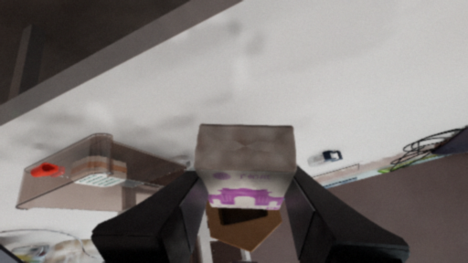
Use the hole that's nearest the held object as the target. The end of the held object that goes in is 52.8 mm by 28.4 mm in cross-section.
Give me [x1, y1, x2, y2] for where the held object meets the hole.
[220, 120, 350, 250]
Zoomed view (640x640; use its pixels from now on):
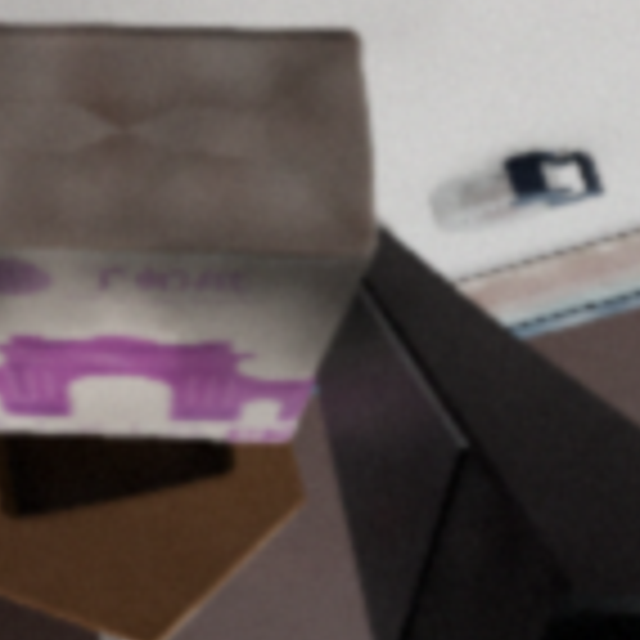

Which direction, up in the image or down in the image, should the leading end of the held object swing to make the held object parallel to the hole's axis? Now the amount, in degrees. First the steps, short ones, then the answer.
Leading end at (123, 352)
50 mm back along its center line: (122, 227)
If it were straight, that would be at (105, 269)
The difference has a component of 42.1 px up in the image
At about 7.9 px/mm, that's 42.1 / 7.9 = 5.3 mm
Its rear end leans asin(5.3 / 50) = 6° that way, so its leading end points down in the image
Answer: 6 degrees up

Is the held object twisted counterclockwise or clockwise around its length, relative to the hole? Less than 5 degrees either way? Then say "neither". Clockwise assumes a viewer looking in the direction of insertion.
Clockwise

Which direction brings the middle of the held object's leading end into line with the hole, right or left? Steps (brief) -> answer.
Leading end at (123, 352), hole at (107, 432)
Gap along the axis ≈ 94.9 mm
Pushed straight in, it lands at (141, 438)
Its miss has a component of 33.3 px right
Scale that way ≈ 4.43 px/mm
Offset = 33.3 / 4.43 = 7.5 mm
Answer: Left

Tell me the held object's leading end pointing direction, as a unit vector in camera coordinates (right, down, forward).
[0.04, 0.51, 0.86]

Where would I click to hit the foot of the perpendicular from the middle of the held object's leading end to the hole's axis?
(75, 345)
